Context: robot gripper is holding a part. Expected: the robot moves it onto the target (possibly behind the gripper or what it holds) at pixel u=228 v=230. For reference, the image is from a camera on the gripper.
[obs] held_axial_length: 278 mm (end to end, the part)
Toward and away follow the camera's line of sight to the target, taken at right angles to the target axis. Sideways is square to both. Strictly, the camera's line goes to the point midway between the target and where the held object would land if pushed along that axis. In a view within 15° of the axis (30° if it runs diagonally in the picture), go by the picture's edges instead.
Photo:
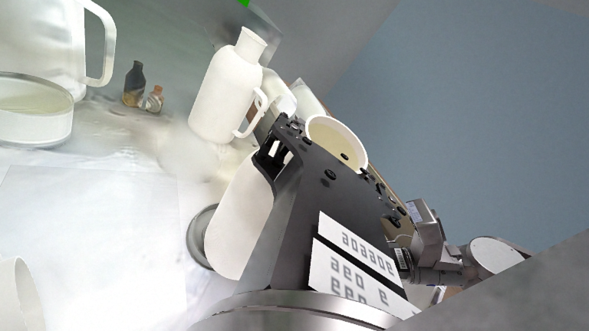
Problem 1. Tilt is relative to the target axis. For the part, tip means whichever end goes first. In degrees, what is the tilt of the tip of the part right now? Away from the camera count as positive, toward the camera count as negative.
+13°

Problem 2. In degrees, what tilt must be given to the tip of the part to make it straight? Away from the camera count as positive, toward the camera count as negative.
-13°

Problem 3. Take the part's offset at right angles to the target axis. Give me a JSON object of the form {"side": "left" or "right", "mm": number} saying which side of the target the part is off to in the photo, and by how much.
{"side": "right", "mm": 31.5}
